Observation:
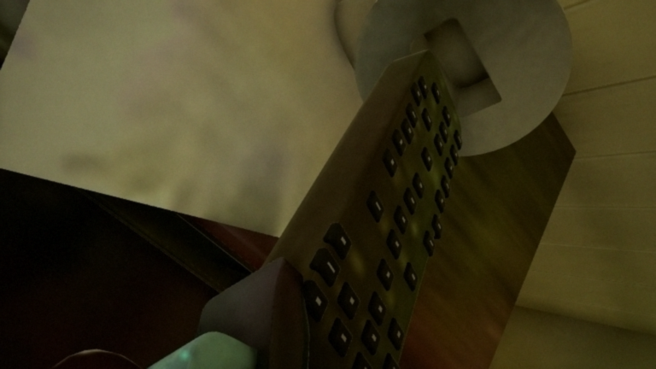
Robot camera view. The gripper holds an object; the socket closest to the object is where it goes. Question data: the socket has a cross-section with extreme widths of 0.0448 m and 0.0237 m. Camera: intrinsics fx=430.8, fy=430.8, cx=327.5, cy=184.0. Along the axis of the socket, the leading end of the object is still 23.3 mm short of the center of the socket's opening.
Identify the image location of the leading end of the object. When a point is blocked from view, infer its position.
(428, 94)
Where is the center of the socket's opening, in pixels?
(454, 72)
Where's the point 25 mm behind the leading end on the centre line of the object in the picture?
(413, 128)
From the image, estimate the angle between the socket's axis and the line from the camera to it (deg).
25°
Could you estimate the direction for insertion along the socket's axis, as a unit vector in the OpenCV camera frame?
[0.28, -0.63, 0.73]
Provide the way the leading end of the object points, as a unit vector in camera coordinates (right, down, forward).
[0.37, -0.63, 0.68]
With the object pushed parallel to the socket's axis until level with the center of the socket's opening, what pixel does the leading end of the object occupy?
(434, 69)
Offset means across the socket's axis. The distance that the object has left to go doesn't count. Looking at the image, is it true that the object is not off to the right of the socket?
Yes
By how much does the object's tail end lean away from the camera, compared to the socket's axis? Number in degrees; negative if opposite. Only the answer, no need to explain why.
2
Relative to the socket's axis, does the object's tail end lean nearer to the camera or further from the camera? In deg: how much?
Further, 2°
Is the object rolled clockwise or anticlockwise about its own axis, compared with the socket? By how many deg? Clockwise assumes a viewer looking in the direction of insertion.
Clockwise, 9°
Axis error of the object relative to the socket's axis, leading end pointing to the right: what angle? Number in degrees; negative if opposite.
5
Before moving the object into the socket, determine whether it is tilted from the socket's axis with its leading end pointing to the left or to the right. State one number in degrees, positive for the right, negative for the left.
5
